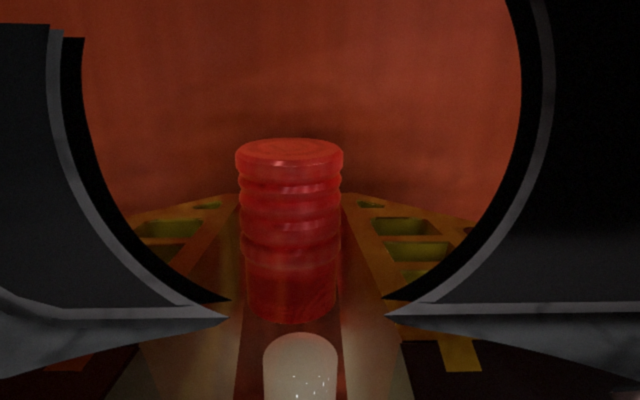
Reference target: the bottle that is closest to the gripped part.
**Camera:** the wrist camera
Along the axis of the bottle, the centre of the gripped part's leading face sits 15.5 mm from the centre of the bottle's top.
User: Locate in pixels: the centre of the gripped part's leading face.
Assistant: (292, 298)

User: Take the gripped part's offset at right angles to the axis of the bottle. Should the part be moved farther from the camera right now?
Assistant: No

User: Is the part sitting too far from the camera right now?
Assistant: Yes

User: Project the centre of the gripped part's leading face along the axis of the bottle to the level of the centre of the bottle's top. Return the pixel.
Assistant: (292, 349)

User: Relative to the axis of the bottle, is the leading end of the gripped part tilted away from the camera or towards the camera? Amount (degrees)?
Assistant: Towards, 3.8°

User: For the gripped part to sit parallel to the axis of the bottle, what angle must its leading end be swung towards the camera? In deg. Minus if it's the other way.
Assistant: -3.8

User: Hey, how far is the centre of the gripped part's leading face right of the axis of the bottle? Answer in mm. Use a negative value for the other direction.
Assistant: -2.0

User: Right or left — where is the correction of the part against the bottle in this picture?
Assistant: Right

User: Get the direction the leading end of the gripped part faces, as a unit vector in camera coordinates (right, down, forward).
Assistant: [-0.01, 0.94, 0.34]

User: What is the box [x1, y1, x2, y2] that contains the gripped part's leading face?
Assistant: [247, 276, 335, 326]

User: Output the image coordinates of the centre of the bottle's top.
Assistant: (300, 357)

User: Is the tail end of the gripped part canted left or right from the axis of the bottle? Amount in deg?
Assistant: Left, 0.7°

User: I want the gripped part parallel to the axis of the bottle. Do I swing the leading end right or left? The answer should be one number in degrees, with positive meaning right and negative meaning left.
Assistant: -0.7

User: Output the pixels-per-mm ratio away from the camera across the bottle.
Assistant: 3.0
